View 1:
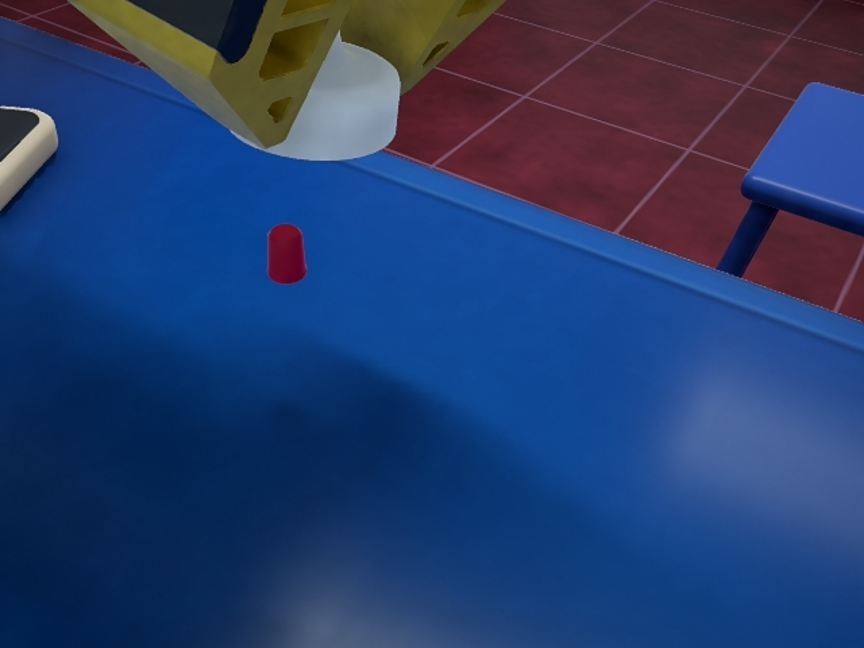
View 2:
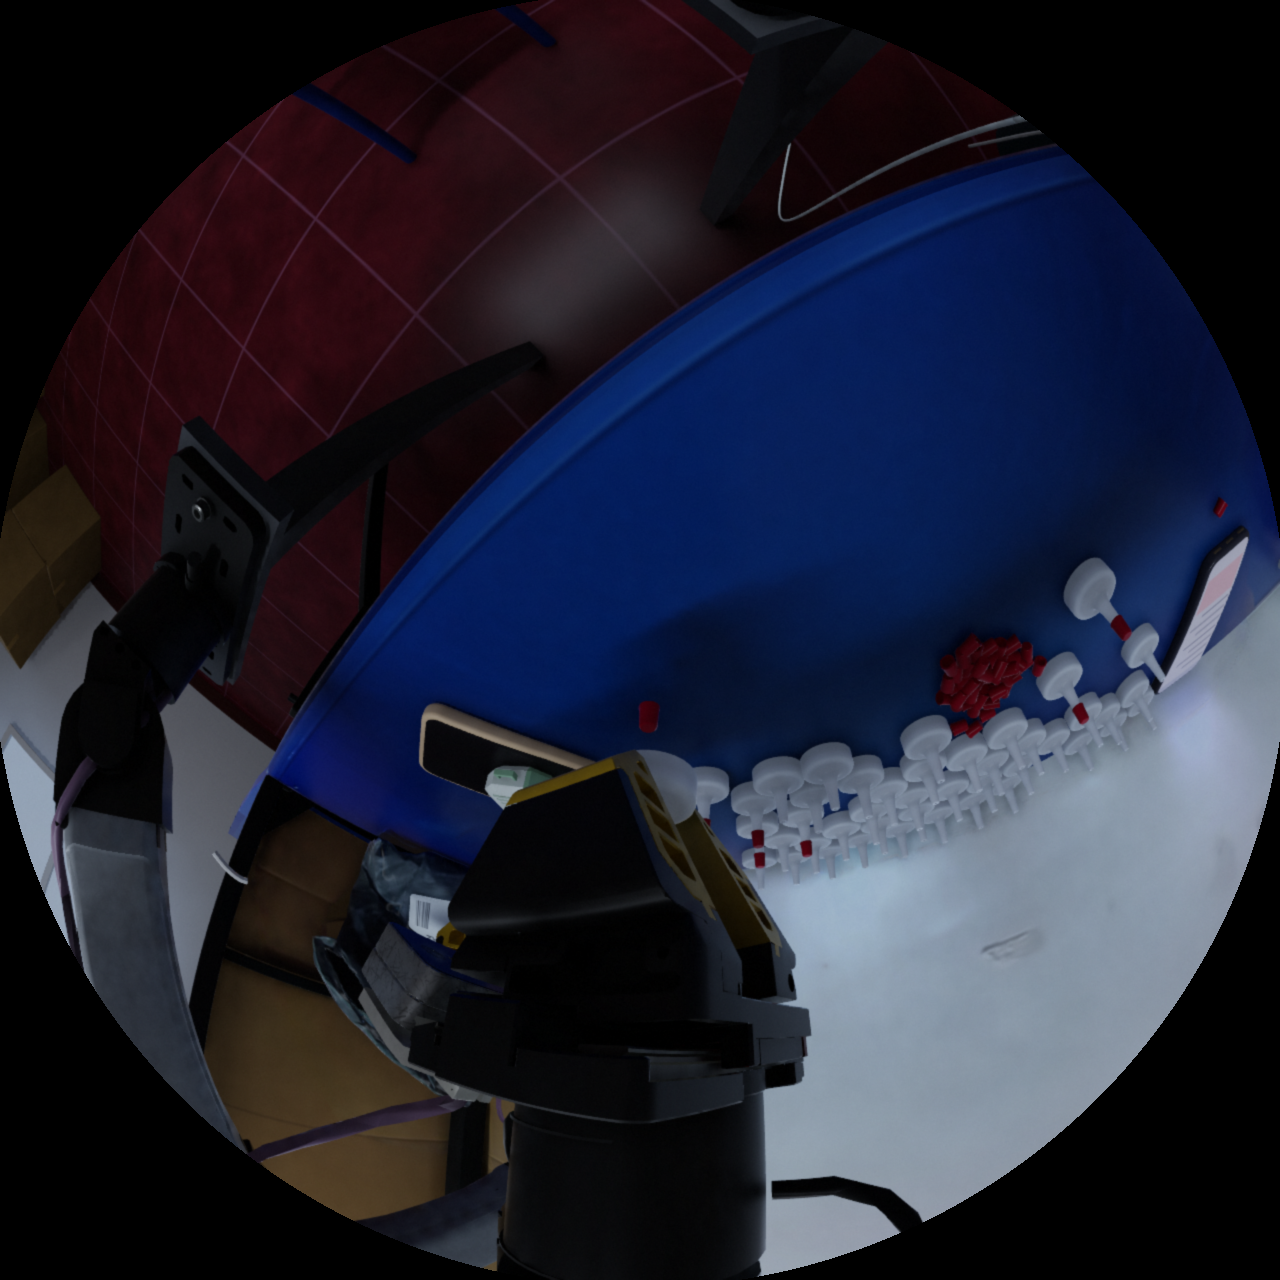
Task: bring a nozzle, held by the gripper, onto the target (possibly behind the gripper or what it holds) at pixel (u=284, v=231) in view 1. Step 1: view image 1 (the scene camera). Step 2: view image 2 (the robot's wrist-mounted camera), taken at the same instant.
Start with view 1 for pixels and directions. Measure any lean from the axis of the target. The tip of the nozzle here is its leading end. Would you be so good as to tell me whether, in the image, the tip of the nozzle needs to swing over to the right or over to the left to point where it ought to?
It needs to swing 5° over to the right.
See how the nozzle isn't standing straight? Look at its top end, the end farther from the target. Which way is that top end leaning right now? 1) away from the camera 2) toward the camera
1
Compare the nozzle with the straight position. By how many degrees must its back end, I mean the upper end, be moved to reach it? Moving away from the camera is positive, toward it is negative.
-4°
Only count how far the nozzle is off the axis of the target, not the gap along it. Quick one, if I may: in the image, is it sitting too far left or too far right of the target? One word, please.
right
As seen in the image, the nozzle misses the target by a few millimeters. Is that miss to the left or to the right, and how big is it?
To the right, 6.2 mm
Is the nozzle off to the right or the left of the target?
It's off to the right.
